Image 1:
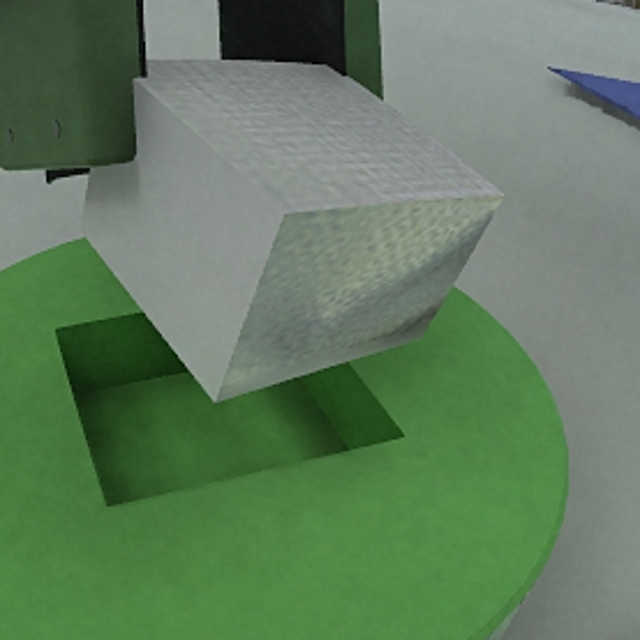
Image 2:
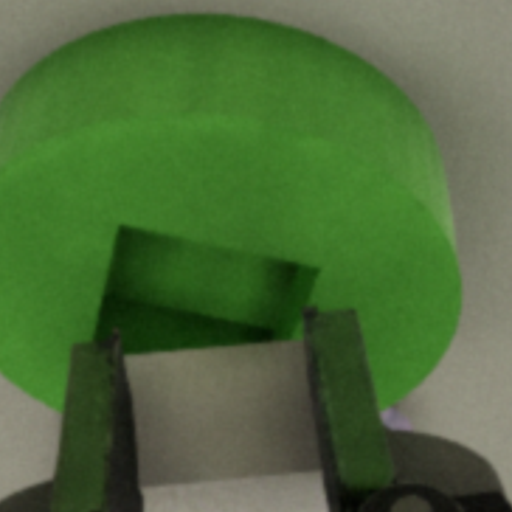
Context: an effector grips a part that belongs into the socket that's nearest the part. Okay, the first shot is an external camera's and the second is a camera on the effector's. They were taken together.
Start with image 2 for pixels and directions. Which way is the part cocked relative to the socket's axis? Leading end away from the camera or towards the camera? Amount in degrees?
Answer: towards, 13°
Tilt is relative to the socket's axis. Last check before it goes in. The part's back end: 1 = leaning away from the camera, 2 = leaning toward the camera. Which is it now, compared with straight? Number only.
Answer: 1
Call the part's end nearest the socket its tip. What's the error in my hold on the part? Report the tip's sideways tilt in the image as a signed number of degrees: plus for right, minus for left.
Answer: -9°
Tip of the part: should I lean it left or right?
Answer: Right.
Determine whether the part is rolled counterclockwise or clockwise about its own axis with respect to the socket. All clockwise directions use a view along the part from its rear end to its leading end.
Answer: counterclockwise
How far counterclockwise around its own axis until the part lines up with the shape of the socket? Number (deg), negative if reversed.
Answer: -16
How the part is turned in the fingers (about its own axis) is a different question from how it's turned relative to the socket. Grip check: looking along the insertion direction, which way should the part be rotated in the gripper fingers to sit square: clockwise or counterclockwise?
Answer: Counterclockwise
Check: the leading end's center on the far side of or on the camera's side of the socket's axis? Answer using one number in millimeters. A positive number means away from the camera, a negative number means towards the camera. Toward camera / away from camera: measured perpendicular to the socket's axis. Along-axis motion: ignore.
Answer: 1.7
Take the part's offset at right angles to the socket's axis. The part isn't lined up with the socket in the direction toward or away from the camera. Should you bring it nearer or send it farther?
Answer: Nearer
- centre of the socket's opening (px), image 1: (213, 376)
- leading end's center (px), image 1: (254, 282)
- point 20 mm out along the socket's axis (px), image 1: (213, 230)
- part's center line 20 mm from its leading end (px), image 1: (313, 126)
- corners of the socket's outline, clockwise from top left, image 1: (55, 328), (296, 286), (404, 437), (95, 509)
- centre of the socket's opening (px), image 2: (200, 308)
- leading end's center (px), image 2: (220, 381)
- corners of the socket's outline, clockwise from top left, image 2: (120, 224), (328, 269), (271, 383), (84, 344)
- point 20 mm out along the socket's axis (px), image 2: (192, 408)
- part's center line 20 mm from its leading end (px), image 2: (232, 505)
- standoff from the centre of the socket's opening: 13.3 mm
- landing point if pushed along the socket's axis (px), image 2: (224, 316)
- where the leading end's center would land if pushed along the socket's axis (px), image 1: (250, 373)
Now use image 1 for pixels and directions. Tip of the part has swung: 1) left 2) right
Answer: 1
